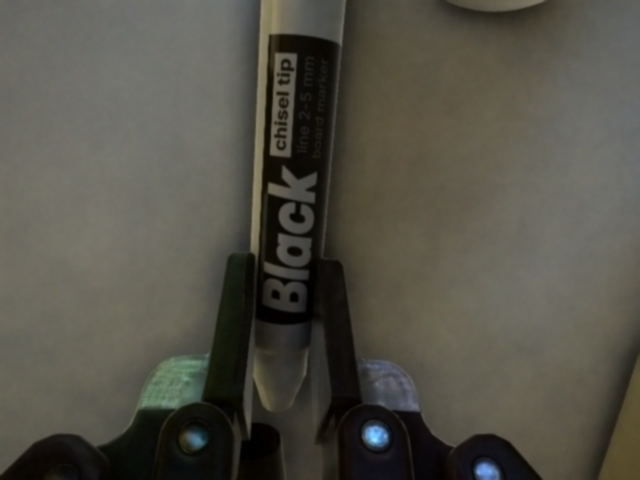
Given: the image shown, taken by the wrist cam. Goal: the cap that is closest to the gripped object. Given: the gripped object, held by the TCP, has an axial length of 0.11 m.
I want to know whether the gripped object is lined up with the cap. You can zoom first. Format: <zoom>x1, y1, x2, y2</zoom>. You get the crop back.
<zoom>170, 180, 470, 480</zoom>
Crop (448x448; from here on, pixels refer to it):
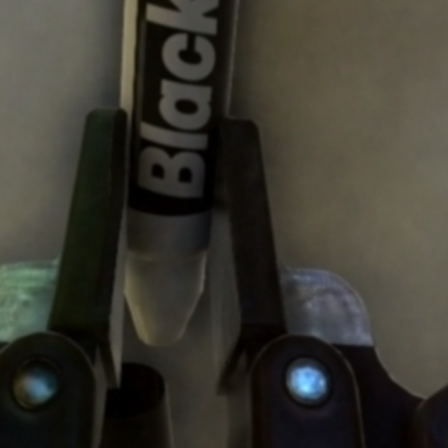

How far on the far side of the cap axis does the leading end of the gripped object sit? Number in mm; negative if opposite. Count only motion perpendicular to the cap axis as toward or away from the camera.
2

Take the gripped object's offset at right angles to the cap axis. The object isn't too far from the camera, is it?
Yes, it is.

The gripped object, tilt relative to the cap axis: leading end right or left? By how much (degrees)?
5 degrees left

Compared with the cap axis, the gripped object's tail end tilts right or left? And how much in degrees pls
5 degrees right

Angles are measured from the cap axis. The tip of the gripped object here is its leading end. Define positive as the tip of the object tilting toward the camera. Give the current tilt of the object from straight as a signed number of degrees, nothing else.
-2

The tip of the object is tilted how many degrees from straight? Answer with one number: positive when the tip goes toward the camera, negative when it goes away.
-2°

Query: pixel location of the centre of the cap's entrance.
(124, 389)

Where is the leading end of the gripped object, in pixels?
(160, 332)

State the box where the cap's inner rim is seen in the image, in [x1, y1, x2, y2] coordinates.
[83, 363, 164, 419]

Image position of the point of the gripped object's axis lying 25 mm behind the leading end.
(168, 208)

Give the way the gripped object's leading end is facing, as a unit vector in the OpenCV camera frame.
[-0.08, 0.96, 0.26]

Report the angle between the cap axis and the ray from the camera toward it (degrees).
51

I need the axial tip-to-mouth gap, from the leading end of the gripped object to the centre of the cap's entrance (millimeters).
10

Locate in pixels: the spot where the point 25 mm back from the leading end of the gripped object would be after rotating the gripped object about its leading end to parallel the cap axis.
(156, 206)

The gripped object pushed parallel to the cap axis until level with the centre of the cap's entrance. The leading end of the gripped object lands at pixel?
(161, 378)
